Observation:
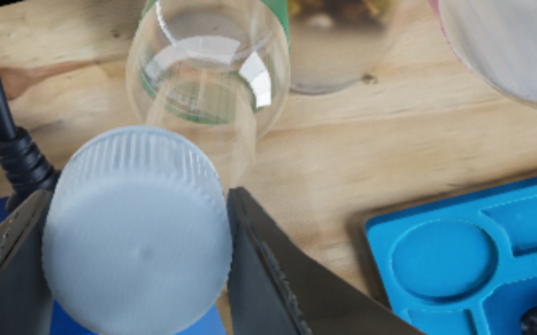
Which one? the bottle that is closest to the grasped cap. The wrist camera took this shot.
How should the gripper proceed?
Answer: Swing the grasped cap's back end 4° left and 15° away from the camera, pivoting on its leading end. Move the grasped cap 9.6 mm right and 7.6 mm away from the camera. Then slide it straight on.
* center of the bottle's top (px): (195, 160)
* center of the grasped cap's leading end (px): (139, 205)
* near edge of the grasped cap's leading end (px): (151, 125)
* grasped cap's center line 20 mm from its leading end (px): (137, 251)
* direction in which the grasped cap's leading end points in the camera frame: [-0.04, -0.27, 0.96]
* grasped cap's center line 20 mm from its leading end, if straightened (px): (124, 275)
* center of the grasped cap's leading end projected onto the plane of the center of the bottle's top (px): (157, 124)
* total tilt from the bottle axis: 15°
